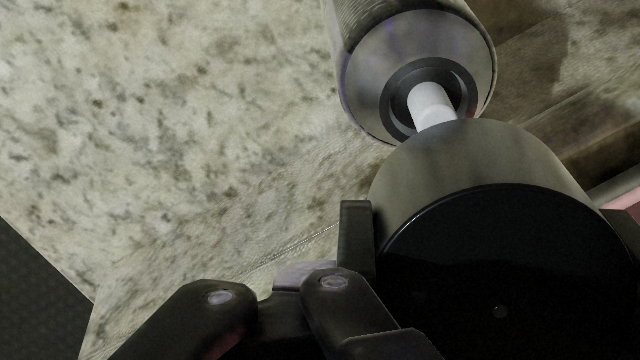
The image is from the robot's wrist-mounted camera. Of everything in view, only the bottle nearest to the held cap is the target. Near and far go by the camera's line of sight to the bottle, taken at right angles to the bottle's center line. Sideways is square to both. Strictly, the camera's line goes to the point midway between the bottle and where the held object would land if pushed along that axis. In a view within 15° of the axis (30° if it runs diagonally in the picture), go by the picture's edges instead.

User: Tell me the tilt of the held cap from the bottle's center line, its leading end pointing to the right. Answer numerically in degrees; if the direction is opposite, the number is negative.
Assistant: 1
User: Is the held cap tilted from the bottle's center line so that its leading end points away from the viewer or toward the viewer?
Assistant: away
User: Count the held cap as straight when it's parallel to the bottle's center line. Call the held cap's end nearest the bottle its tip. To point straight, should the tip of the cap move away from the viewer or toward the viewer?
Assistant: toward
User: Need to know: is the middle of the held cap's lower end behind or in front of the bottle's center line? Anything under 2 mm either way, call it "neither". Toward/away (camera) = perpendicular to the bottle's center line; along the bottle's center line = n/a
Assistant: behind
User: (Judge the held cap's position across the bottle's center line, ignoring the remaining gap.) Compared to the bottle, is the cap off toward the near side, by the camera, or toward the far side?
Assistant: Toward the far side, 8.4 mm.
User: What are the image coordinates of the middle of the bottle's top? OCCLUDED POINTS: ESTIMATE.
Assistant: (437, 125)
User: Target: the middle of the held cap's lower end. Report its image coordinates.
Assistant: (468, 217)
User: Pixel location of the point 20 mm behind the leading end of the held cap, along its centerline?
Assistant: (480, 251)
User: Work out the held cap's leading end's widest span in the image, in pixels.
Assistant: 210
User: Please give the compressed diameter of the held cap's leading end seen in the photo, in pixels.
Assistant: 189
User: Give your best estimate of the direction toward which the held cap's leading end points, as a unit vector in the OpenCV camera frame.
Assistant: [0.06, -0.33, 0.94]
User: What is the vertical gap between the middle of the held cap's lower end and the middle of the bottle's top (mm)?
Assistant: 33.8
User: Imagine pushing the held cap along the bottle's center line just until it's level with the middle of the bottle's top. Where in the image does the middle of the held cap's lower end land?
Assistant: (440, 151)
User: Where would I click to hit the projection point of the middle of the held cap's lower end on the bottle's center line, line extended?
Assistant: (465, 188)
